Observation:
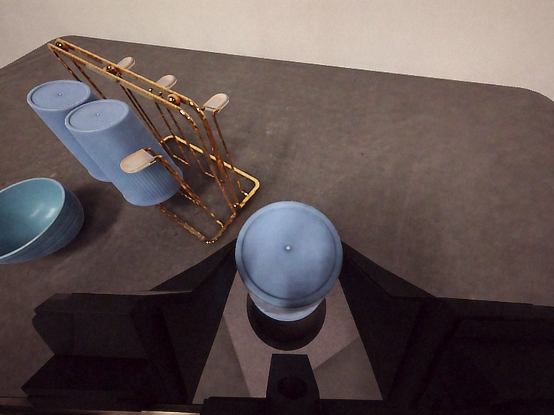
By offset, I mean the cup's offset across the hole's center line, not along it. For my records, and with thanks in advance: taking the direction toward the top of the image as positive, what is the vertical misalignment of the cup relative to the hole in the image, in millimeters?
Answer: +25.2 mm
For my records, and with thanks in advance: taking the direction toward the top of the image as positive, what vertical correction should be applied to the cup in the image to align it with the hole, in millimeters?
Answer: -25.2 mm
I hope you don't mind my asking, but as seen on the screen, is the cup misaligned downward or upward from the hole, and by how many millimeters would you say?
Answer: Upward, 25.2 mm
